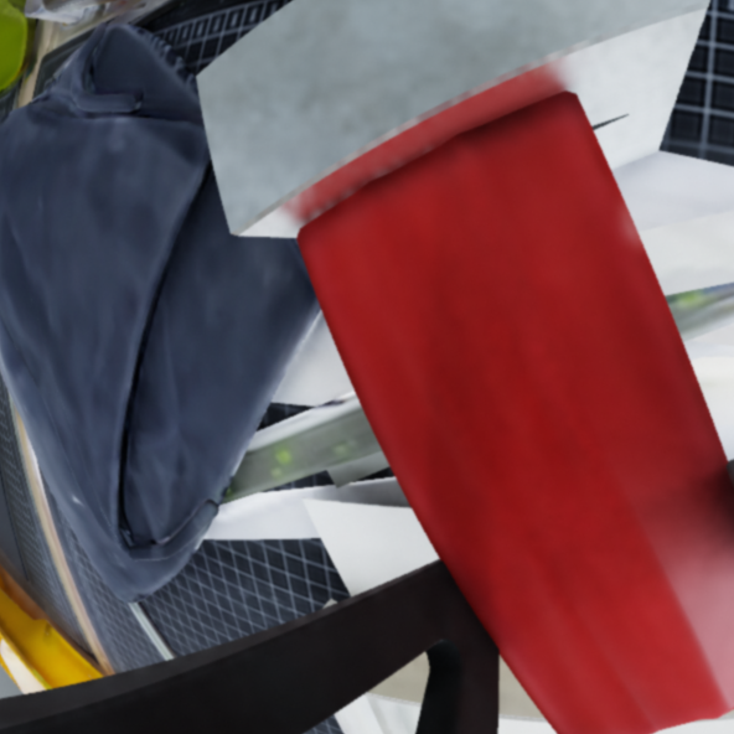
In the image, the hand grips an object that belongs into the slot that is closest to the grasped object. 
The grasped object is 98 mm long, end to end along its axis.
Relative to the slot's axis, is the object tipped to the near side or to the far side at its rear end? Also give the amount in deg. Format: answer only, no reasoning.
1° to the near side

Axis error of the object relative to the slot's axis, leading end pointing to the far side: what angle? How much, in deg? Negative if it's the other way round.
1

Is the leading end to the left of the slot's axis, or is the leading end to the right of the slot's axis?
Left

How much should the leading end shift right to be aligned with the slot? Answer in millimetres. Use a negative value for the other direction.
11.8

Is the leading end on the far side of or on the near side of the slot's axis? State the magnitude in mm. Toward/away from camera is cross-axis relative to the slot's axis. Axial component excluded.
20.8 mm to the near side

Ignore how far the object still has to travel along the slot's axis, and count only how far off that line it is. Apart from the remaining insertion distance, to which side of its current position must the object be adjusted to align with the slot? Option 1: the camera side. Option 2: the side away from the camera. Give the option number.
2

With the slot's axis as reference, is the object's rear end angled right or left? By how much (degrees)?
0°
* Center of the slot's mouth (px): (508, 164)
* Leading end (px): (421, 159)
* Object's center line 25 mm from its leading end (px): (492, 334)
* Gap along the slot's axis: 0.3 mm
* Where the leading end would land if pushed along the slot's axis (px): (421, 157)
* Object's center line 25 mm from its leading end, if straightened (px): (491, 334)
